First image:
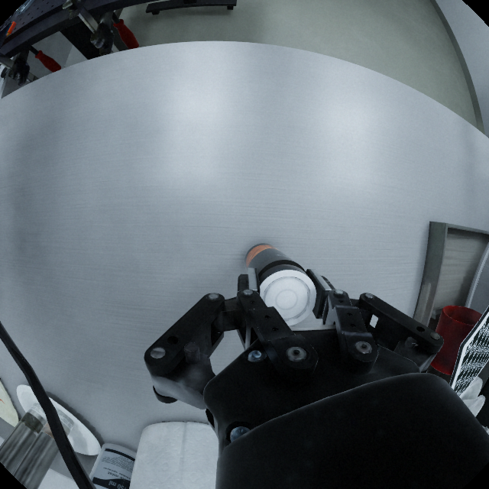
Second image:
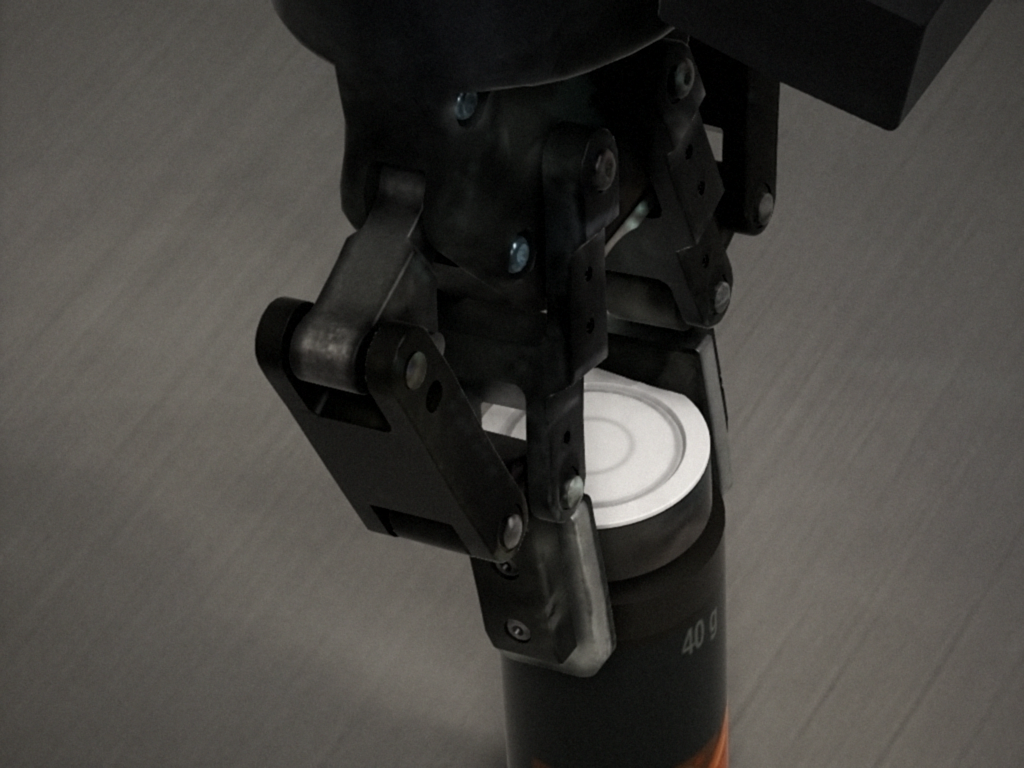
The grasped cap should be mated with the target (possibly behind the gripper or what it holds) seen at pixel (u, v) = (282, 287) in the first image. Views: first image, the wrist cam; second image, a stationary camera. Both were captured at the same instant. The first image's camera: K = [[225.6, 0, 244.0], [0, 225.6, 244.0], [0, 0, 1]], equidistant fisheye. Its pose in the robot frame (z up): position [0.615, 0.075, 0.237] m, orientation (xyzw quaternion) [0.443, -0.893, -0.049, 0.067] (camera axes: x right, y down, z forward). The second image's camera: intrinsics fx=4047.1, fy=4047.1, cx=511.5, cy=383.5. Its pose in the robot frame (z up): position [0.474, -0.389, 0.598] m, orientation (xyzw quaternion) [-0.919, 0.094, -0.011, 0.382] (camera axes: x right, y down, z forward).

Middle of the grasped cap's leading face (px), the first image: (283, 292)
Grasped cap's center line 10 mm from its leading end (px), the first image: (286, 298)
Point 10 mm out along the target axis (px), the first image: (285, 292)
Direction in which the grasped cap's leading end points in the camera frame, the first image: [0.00, -0.19, 0.98]
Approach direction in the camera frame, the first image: [-0.08, -0.15, 0.99]
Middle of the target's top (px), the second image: (607, 516)
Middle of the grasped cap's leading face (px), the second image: (593, 501)
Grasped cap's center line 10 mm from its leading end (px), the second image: (590, 457)
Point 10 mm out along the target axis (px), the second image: (605, 476)
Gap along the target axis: 3.2 mm
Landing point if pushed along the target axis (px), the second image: (594, 514)
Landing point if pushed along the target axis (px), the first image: (282, 290)
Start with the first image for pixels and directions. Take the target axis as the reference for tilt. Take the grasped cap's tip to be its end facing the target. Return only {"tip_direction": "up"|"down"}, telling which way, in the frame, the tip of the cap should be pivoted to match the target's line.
{"tip_direction": "down"}
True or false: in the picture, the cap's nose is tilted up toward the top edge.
True
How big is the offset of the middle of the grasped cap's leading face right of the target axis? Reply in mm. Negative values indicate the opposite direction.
0.3
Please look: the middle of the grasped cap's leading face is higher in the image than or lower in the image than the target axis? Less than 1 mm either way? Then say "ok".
Lower
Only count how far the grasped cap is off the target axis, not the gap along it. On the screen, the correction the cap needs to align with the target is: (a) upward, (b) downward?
(a) upward
